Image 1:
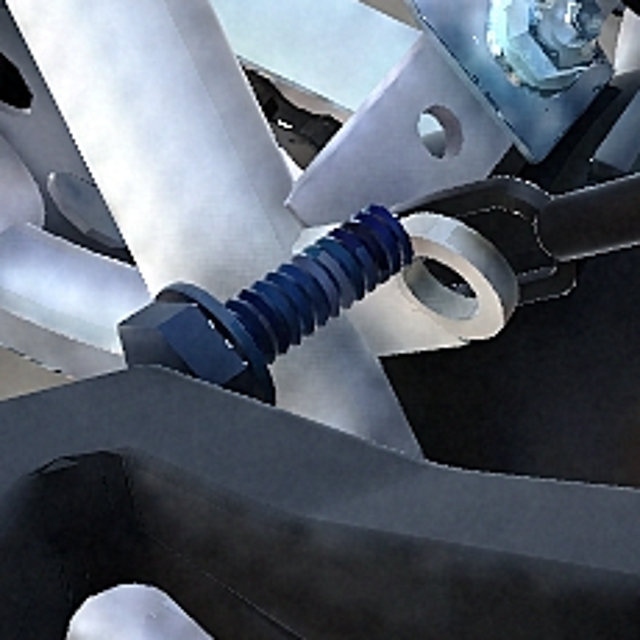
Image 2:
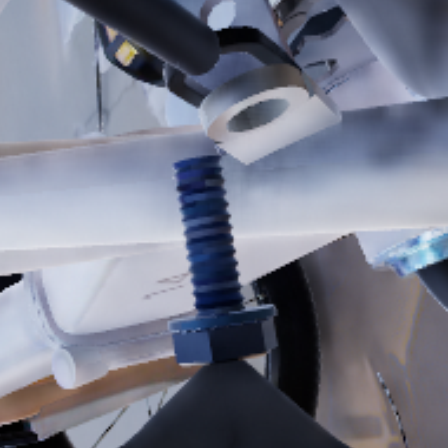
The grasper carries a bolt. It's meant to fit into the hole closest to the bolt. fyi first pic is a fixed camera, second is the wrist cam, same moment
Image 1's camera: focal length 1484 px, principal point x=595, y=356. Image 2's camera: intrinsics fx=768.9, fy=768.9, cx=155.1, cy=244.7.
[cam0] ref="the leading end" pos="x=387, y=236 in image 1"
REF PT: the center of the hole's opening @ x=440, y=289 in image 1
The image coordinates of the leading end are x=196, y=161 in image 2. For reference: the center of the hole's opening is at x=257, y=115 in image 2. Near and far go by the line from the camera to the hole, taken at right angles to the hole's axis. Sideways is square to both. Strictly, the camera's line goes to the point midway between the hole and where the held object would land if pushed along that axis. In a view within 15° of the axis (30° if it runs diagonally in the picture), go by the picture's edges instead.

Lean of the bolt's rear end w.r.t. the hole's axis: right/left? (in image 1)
Left
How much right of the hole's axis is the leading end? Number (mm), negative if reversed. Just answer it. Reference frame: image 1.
-5.9
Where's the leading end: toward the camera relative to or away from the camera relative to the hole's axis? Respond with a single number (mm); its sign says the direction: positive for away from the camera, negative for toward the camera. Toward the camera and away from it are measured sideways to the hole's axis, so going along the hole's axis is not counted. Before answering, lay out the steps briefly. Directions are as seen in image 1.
Image 1: leading end at x=387, y=236, hole at x=440, y=289
Image 2: leading end at x=196, y=161, hole at x=257, y=115
Let g be the gap along the axis, d the offset away from image 1's camera, and s the offset to the right in image 1
s ≈ -5.9 mm
In image 1 it looks -0.9 mm out along the axis: 0.84 g + 0.54 d + 0.02 s = -0.9
In image 2 it looks -8.1 mm across the axis (right is positive): 0.61 d + 0.79 s = -8.1
Solving: g = 2.7 mm, d = -5.6 mm
Answer: -5.6
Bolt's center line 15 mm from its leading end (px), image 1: x=241, y=337
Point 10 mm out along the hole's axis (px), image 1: x=377, y=374
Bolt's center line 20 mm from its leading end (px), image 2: x=225, y=340
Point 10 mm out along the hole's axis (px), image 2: x=288, y=196
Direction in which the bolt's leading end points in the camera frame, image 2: [-0.15, -0.99, 0.06]
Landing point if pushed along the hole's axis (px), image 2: x=189, y=140
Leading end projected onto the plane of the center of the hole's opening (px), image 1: x=404, y=214
